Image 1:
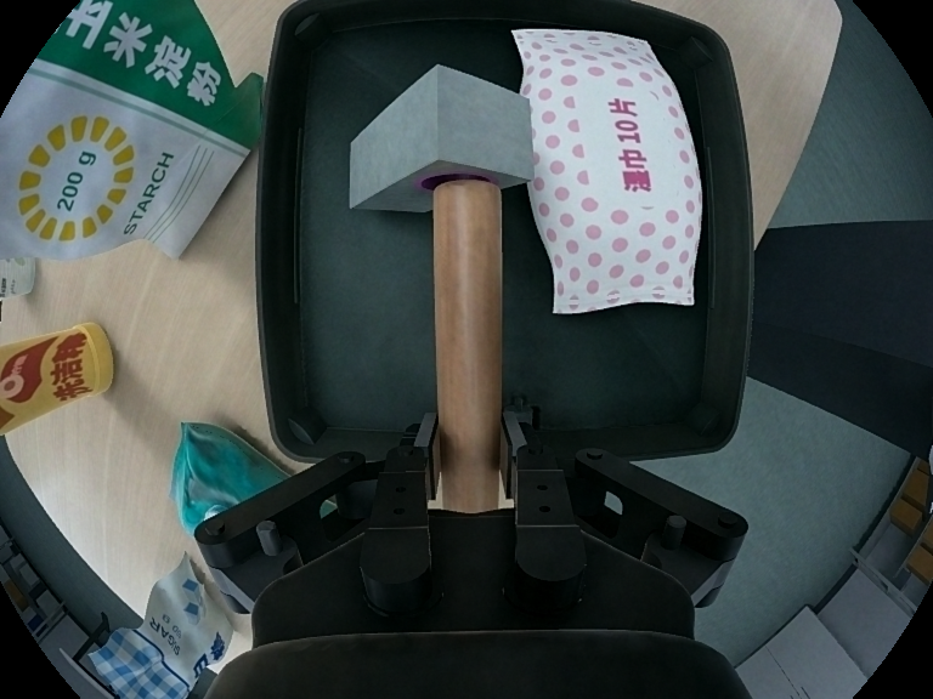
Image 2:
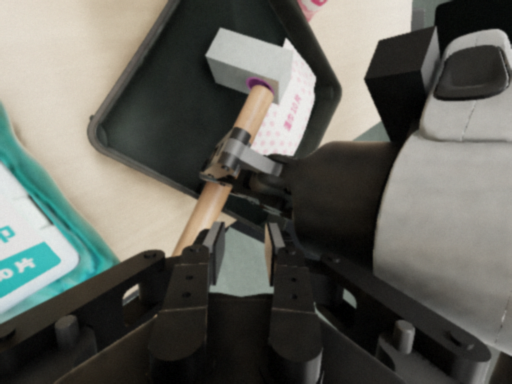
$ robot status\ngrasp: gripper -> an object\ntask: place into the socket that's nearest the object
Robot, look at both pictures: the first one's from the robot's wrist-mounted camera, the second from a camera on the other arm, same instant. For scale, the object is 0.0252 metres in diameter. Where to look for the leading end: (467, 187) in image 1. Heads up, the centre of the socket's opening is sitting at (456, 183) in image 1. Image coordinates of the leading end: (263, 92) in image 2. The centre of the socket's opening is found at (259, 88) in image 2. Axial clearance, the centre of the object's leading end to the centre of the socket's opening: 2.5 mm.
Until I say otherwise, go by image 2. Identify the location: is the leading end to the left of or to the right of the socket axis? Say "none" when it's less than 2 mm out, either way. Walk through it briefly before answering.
Leading end at (263, 92), socket at (259, 88)
Gap along the axis ≈ 2.5 mm
Pushed straight in, it lands at (264, 90)
Its miss has a component of 4.9 px right
Scale that way ≈ 0.95 px/mm
Offset = 4.9 / 0.95 = 5.2 mm
So: Right

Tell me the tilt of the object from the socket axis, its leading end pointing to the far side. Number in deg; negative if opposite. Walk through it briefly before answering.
If it were straight, the object would be seen about 61° from end-on
It's seen about 60° from end-on
Its tail end leans 61 - 60 = 1° to the near side, so its leading end points to the far side
So: 1

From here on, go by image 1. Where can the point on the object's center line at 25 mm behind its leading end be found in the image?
(467, 251)

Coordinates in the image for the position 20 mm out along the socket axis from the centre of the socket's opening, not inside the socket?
(457, 233)

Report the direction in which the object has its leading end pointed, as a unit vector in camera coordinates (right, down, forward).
[-0.01, -0.98, -0.18]

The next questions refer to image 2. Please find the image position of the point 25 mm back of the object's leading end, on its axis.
(253, 112)

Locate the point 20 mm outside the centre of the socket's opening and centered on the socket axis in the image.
(252, 104)

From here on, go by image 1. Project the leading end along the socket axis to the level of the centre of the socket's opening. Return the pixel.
(466, 181)

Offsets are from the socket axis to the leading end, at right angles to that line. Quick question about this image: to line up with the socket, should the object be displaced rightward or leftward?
It should be displaced leftward.

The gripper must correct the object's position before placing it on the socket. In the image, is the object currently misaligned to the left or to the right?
To the right
